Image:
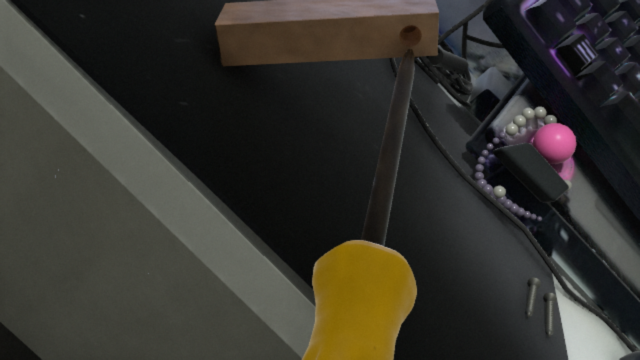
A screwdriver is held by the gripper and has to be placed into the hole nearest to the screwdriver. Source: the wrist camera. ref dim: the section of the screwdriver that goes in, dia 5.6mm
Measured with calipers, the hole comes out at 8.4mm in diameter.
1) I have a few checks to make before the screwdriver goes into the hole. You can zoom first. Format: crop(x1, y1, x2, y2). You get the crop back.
crop(370, 0, 470, 100)
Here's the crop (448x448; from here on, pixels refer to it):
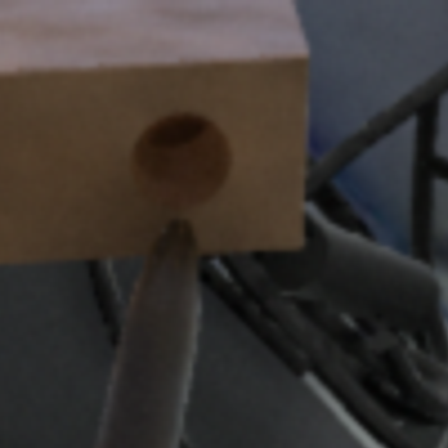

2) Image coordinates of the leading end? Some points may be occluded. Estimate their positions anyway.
(181, 225)

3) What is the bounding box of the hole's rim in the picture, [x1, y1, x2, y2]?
[130, 113, 231, 209]

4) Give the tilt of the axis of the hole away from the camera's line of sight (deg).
22 deg

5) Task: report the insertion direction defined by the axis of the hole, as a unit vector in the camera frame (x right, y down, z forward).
[0.05, -0.57, 0.82]

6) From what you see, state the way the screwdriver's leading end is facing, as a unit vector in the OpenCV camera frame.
[0.20, -0.64, 0.74]

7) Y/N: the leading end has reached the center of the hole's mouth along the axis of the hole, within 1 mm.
yes

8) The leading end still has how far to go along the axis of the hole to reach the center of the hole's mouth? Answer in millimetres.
0.6 mm

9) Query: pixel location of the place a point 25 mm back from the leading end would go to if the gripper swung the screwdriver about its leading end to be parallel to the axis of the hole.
(204, 354)

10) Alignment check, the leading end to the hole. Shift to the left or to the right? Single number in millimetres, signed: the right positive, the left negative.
0.9

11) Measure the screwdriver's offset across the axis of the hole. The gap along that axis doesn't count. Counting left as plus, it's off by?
0.9 mm

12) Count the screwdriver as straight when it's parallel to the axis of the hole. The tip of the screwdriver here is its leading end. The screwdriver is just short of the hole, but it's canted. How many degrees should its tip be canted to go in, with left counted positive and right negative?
+10°

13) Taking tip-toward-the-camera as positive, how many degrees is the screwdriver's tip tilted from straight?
4 degrees

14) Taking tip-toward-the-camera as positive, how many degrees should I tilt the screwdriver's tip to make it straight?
-4 degrees

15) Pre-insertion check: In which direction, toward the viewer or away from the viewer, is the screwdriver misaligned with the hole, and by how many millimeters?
Away from the viewer, 5.3 mm

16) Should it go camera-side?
Yes.
